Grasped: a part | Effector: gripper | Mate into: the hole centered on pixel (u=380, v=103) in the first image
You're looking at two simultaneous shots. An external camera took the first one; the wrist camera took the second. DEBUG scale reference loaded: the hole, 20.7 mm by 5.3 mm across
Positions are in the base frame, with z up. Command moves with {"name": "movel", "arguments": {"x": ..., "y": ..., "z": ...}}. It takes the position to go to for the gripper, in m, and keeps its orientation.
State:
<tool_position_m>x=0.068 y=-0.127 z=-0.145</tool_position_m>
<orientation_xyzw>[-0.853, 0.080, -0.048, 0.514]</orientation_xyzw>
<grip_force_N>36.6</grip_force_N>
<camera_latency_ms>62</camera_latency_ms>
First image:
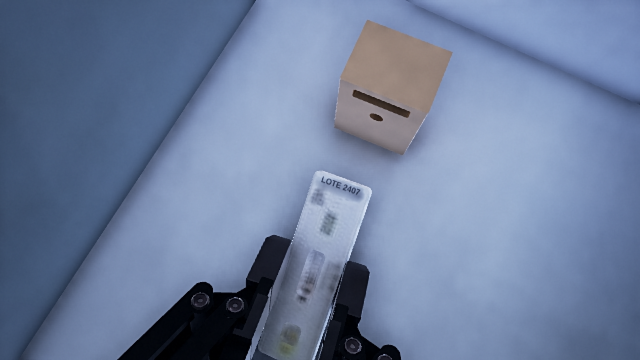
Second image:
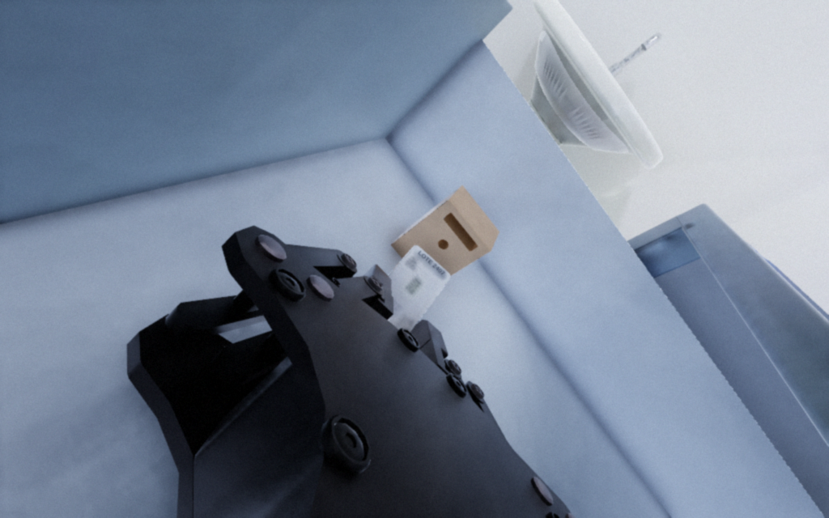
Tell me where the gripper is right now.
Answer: x=0.068 y=-0.127 z=-0.145
